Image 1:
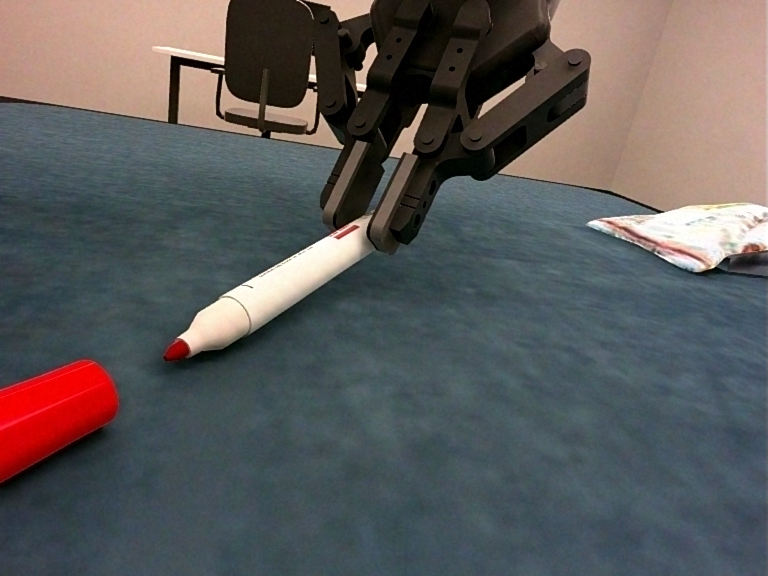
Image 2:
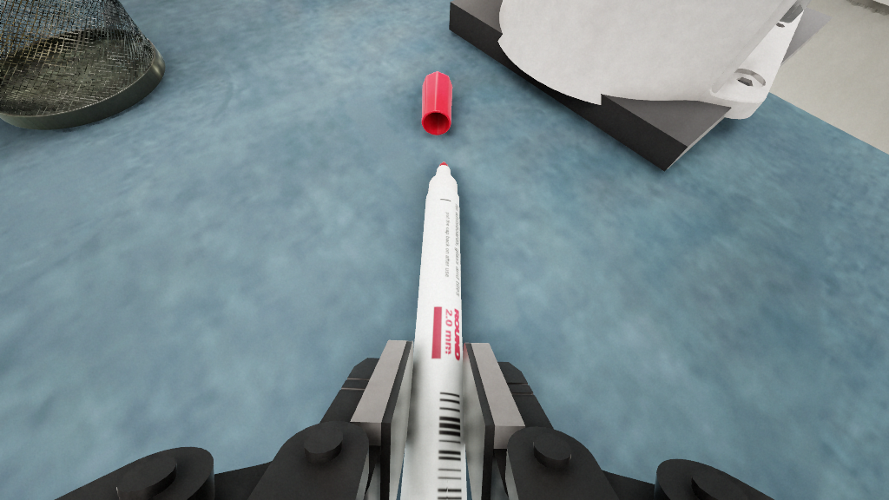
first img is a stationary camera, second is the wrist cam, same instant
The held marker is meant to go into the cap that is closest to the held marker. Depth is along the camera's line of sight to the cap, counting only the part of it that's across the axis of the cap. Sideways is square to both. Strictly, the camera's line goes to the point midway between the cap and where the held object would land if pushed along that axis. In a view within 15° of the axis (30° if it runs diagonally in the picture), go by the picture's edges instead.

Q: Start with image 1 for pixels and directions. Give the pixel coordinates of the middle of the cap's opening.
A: [95, 391]
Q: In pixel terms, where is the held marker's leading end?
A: [165, 358]
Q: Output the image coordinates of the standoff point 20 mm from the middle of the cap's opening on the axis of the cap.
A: [164, 359]
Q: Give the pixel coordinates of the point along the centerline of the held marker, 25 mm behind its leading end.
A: [230, 318]
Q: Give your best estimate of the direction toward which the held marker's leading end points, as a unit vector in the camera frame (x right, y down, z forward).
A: [-0.48, 0.39, -0.79]
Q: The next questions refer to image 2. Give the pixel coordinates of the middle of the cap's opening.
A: [436, 123]
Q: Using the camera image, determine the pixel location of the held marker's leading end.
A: [443, 163]
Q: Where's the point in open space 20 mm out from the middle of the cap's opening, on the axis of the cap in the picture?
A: [435, 151]
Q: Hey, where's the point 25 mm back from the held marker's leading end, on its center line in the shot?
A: [442, 197]
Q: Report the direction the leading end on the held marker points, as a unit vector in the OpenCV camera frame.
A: [0.02, -0.79, 0.62]
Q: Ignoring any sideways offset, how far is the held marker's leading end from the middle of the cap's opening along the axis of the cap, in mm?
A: 24.4 mm
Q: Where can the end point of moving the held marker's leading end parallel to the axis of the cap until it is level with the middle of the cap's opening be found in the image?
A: [444, 129]
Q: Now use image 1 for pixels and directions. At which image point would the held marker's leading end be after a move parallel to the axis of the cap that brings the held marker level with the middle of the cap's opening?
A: [82, 396]
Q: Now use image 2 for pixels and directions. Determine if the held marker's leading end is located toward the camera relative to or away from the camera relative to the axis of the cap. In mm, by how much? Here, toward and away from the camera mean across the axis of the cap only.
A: 3.3 mm away
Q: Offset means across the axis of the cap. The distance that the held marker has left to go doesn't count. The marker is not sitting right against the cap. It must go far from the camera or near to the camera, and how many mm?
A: Near to the camera, by 3.3 mm.
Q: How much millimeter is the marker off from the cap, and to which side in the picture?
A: 4.2 mm to the right
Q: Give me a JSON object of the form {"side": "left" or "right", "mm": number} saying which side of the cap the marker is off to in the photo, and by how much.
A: {"side": "right", "mm": 4.2}
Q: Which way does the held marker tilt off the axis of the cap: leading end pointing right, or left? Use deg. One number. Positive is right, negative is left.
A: 1
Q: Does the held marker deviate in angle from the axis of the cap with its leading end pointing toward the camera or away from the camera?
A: Away
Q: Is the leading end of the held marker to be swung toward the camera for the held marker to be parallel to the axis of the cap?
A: Yes
